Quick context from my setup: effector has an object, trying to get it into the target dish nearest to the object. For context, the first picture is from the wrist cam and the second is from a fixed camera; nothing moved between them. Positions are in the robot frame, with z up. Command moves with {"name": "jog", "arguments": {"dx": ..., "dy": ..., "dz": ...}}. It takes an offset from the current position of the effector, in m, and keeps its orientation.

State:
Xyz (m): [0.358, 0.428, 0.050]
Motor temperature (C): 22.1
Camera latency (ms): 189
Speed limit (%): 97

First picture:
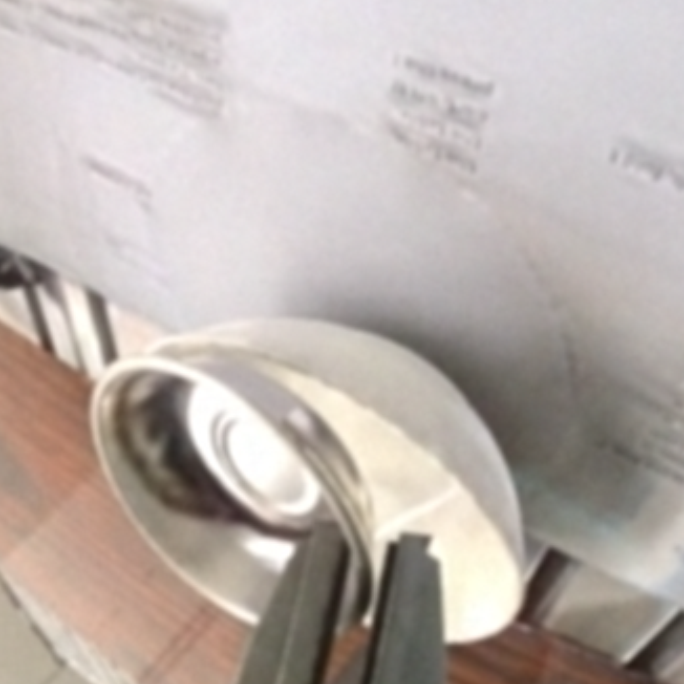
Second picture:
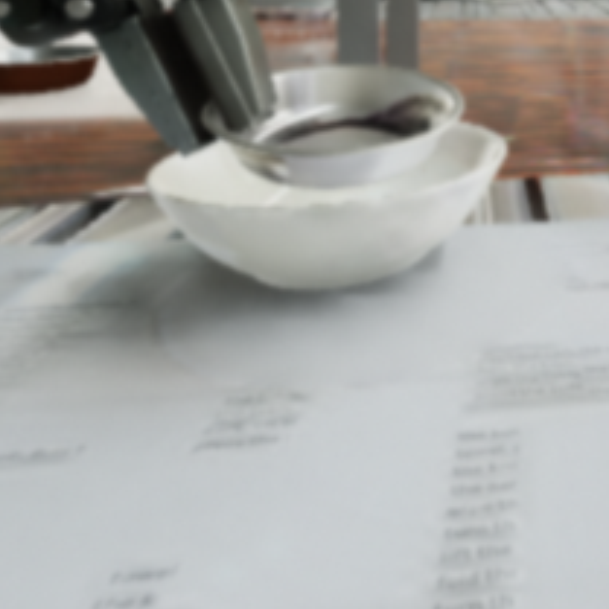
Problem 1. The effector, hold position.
{"name": "jog", "arguments": {"dx": 0.000, "dy": 0.000, "dz": 0.000}}
